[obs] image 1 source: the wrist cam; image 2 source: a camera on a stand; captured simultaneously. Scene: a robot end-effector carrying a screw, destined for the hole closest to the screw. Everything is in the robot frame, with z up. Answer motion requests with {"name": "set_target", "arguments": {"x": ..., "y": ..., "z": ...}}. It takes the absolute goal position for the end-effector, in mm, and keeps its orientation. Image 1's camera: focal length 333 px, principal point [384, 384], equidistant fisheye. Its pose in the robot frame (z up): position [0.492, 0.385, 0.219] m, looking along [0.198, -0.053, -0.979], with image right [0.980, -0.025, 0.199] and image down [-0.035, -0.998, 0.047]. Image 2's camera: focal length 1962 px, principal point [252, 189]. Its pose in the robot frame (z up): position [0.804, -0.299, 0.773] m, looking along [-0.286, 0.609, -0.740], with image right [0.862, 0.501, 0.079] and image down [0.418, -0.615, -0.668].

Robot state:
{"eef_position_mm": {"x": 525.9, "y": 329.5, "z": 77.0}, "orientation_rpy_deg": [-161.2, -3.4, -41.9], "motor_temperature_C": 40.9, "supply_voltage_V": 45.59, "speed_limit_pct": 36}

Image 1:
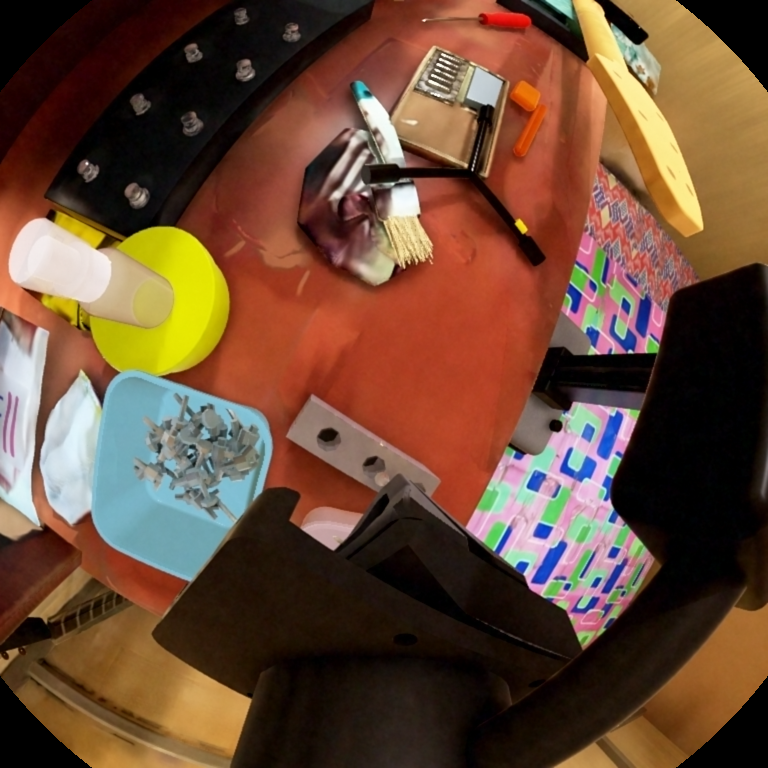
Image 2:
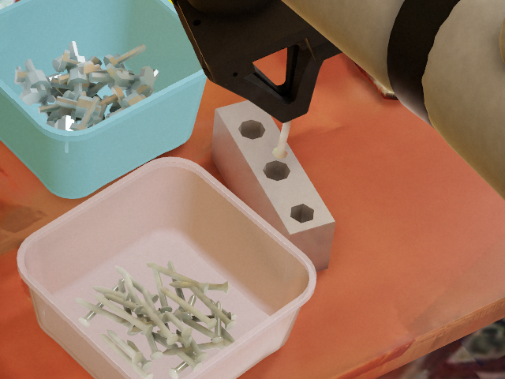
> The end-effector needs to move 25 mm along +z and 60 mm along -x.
{"name": "set_target", "arguments": {"x": 465.9, "y": 329.5, "z": 102.0}}
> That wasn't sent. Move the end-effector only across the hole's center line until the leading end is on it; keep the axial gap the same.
{"name": "set_target", "arguments": {"x": 524.5, "y": 331.7, "z": 77.0}}
